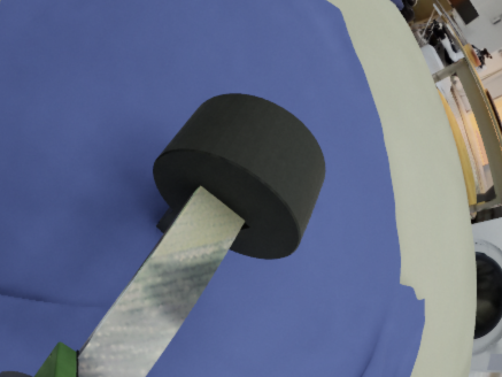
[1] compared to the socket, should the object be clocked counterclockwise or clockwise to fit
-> clockwise

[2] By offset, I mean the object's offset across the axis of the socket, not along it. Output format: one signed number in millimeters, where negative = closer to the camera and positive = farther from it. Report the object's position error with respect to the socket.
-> -2.9

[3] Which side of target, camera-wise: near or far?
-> Near.

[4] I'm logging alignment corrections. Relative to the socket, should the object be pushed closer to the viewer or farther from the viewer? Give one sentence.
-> It should be pushed farther from the viewer.

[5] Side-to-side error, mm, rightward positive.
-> -2.5 mm

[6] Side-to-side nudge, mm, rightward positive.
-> 2.5 mm
